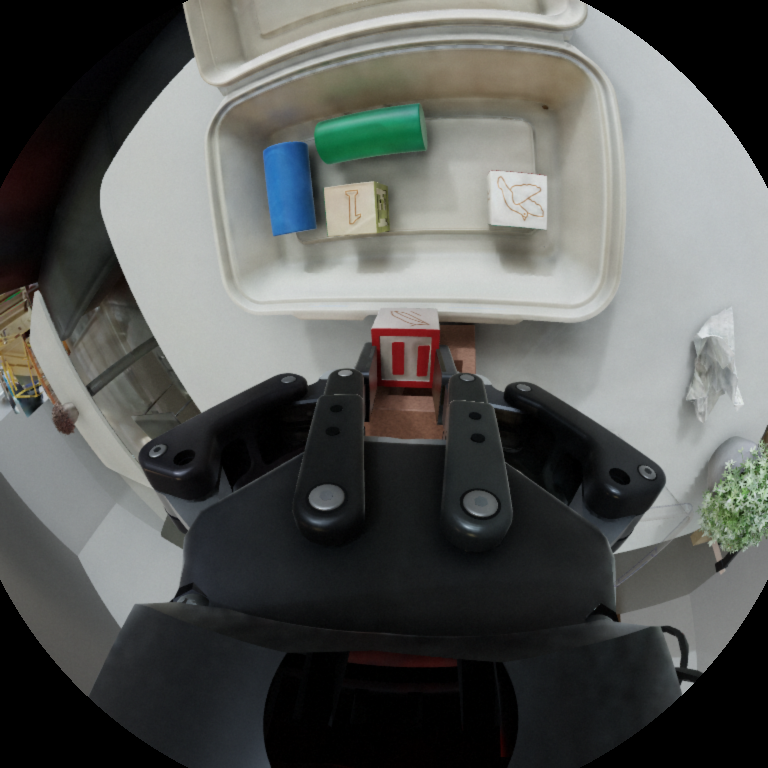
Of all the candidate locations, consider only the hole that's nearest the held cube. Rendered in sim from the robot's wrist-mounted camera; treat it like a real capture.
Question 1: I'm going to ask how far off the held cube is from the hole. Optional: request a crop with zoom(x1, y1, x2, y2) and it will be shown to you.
zoom(310, 250, 520, 460)
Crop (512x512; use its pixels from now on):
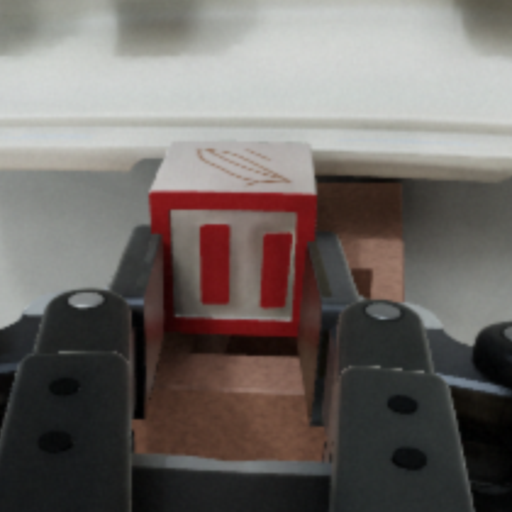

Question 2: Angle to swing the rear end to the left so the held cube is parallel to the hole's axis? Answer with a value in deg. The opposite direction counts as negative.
6

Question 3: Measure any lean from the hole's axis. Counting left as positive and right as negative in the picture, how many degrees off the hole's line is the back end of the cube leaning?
-6°

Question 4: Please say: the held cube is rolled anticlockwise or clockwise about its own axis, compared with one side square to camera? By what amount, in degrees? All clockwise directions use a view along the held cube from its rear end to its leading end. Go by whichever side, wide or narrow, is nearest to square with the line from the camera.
clockwise, 3 degrees

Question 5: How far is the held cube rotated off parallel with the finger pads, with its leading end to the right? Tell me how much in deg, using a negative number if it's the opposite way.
2

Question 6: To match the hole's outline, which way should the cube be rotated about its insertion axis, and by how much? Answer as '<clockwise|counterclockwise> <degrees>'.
clockwise 8

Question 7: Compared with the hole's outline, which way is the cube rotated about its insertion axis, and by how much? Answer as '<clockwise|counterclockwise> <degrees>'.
counterclockwise 8

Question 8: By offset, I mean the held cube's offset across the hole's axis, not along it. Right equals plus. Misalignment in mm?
-10.7 mm

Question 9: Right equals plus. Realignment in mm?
10.7 mm

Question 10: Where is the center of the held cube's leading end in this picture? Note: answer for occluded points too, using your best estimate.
[237, 297]

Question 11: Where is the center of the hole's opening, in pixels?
[288, 308]

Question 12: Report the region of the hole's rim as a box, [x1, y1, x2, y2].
[190, 267, 372, 359]

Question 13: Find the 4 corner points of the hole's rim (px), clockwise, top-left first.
[225, 267], [372, 269], [366, 359], [190, 353]

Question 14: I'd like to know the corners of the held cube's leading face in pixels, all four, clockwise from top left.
[176, 263], [305, 266], [309, 337], [157, 332]

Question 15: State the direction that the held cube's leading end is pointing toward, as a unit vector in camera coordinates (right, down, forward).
[0.04, 0.85, 0.53]

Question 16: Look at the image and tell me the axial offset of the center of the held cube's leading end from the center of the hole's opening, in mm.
3.7 mm

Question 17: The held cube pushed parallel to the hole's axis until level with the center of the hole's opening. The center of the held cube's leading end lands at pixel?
[238, 311]

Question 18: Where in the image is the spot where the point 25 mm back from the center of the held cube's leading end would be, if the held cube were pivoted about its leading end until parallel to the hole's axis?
[224, 188]
